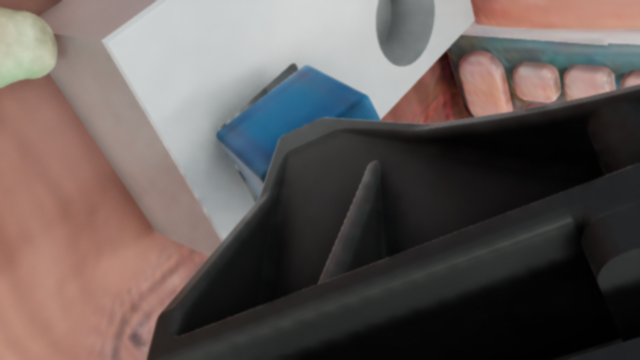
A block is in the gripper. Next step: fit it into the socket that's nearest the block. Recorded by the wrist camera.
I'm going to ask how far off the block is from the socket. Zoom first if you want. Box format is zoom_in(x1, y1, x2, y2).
zoom_in(180, 0, 510, 330)
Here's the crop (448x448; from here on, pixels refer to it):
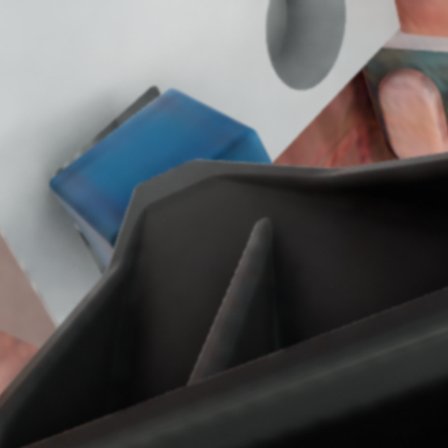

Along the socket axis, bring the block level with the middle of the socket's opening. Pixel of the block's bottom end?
(126, 185)

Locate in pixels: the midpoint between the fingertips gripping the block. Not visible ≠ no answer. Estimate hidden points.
(214, 241)

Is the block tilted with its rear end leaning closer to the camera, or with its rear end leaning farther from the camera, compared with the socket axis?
Closer

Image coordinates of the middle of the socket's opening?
(134, 190)

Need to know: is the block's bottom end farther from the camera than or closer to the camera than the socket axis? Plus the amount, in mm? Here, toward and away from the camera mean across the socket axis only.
Closer, 2.7 mm

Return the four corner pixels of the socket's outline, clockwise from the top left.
(50, 177), (155, 82), (205, 201), (113, 296)

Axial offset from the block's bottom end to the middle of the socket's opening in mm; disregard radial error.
5.9 mm

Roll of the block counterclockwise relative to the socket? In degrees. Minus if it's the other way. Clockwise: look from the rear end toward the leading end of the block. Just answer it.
6

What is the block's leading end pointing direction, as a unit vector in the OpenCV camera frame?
[-0.47, -0.37, 0.80]

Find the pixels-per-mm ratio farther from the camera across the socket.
3.5

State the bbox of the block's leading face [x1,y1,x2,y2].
[43, 82, 236, 290]

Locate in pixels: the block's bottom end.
(146, 190)

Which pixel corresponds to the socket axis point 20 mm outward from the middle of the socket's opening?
(205, 208)

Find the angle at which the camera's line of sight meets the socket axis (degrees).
45°
